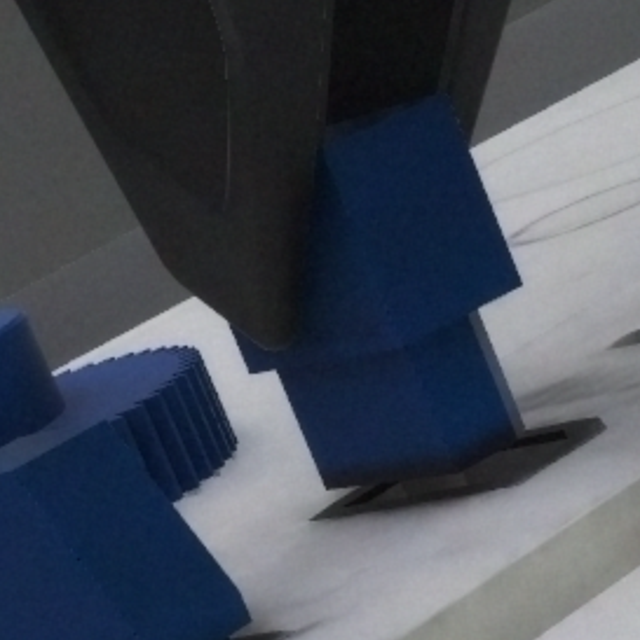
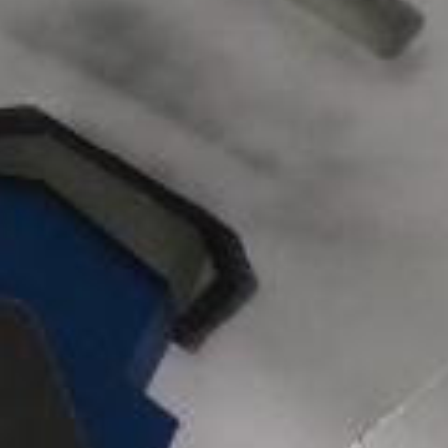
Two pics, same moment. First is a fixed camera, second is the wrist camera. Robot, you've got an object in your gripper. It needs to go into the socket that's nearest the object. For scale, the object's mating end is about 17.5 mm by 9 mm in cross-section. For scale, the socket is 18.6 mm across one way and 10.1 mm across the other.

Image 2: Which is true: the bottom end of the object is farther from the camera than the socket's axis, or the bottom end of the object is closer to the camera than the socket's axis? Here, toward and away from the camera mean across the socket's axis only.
farther
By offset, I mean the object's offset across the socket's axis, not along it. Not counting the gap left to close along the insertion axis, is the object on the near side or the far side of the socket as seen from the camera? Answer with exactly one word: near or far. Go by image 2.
far
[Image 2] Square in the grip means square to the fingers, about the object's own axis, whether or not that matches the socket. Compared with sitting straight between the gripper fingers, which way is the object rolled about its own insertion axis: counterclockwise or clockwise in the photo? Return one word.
clockwise
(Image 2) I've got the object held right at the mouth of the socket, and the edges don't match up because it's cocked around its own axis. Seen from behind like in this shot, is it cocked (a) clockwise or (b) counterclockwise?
a
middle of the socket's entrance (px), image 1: (466, 466)
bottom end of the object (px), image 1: (435, 457)
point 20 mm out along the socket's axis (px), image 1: (364, 216)
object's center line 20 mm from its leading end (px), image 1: (332, 204)
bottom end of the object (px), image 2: (71, 257)
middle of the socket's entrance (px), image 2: (95, 220)
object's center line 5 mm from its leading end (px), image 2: (44, 307)
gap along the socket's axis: 2 mm
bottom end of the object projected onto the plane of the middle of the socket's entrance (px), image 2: (81, 239)
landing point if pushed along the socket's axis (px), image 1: (445, 480)
